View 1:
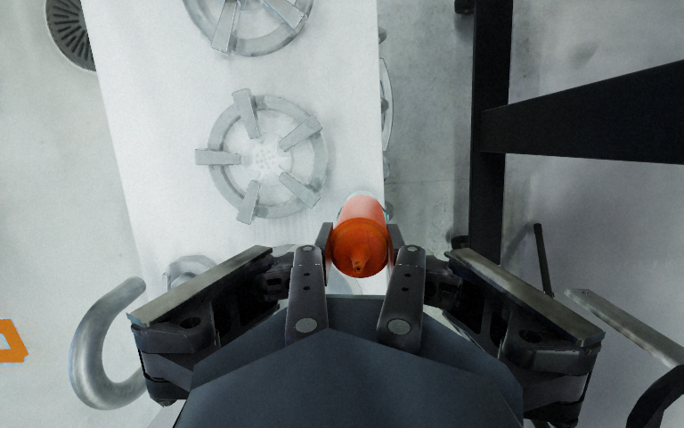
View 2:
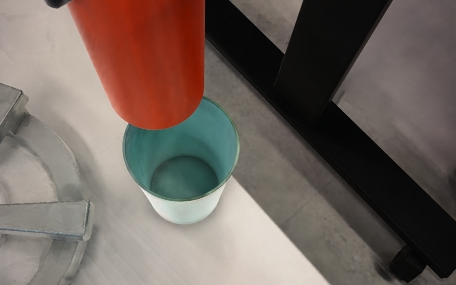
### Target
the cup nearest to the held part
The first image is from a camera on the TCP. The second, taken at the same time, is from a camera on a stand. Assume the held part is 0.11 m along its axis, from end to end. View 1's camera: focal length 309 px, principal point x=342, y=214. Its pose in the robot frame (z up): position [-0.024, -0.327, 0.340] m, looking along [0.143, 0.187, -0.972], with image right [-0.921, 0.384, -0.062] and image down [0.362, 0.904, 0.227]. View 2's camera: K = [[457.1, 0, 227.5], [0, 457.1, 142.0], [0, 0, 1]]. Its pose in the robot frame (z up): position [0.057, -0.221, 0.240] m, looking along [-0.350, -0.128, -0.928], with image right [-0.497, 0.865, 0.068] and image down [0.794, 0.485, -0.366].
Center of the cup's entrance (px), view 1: x=362, y=223
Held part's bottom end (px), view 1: x=362, y=214
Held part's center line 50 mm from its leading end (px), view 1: x=360, y=231
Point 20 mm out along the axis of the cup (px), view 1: x=362, y=229
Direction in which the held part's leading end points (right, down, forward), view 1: [0.08, -0.22, 0.97]
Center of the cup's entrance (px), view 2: x=181, y=143
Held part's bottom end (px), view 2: x=156, y=86
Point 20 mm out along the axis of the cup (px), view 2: x=180, y=123
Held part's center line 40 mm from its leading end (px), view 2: x=142, y=17
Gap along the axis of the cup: 26.7 mm
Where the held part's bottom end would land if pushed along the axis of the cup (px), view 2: x=161, y=118
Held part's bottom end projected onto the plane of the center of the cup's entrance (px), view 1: x=362, y=208
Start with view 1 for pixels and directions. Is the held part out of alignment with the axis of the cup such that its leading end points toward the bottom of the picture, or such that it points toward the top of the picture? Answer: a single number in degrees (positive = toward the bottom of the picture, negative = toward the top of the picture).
1
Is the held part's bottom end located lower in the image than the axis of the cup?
No
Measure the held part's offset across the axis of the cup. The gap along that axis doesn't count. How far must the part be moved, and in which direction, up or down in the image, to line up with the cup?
14.1 mm down
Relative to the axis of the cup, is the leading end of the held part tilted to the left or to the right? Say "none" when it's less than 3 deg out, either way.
none
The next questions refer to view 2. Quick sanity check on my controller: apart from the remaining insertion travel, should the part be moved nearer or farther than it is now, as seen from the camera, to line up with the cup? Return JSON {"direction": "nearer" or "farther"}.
{"direction": "nearer"}
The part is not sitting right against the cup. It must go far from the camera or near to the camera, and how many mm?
Near to the camera, by 12.4 mm.
